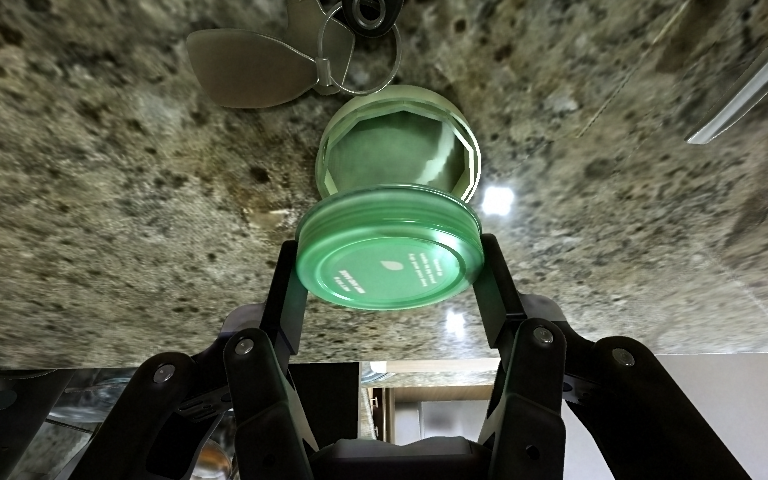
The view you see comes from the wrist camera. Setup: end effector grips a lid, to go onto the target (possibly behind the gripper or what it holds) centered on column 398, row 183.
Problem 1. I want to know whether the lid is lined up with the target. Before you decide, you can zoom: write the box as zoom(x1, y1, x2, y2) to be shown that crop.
zoom(250, 80, 560, 390)
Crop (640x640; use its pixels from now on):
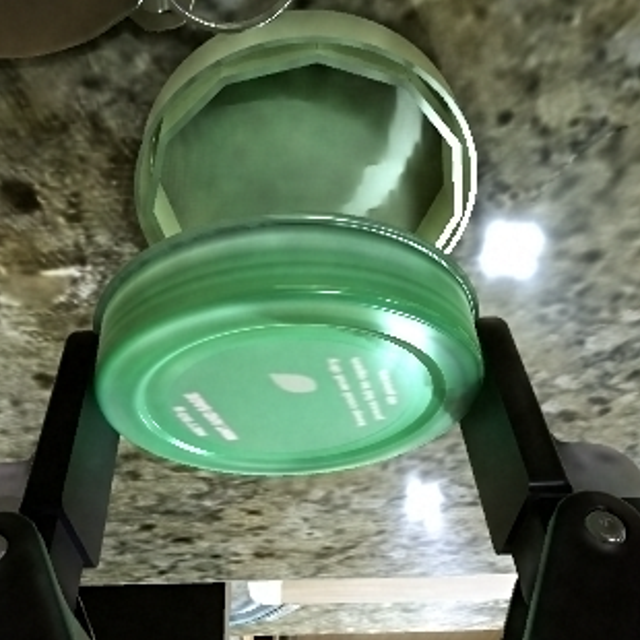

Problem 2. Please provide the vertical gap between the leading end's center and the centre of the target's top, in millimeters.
20.6 mm

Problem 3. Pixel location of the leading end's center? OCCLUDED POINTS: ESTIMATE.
(286, 342)

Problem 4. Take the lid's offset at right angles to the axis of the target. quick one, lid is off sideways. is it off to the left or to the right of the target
to the left

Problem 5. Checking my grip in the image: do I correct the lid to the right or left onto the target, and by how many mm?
Right, 5.5 mm

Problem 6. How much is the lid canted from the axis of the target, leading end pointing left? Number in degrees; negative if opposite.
0.1

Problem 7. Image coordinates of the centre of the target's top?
(306, 213)

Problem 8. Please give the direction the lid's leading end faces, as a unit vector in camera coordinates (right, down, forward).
[-0.03, -0.83, 0.56]

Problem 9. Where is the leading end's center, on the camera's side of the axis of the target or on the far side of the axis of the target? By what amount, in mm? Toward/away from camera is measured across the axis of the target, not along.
far side, 15.0 mm

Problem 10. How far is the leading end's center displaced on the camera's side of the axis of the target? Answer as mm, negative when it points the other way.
-15.0

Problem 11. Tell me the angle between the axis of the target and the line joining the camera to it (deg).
36.8 deg

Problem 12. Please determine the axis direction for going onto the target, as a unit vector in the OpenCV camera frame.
[-0.02, -0.74, 0.68]

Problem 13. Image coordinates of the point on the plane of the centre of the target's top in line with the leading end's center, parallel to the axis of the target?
(283, 271)

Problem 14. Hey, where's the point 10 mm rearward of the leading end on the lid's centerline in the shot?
(288, 387)

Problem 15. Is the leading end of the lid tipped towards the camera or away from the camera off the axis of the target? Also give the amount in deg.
towards, 8.8 deg

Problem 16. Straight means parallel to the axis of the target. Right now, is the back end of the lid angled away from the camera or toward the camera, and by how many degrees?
Away from the camera, 8.8 degrees
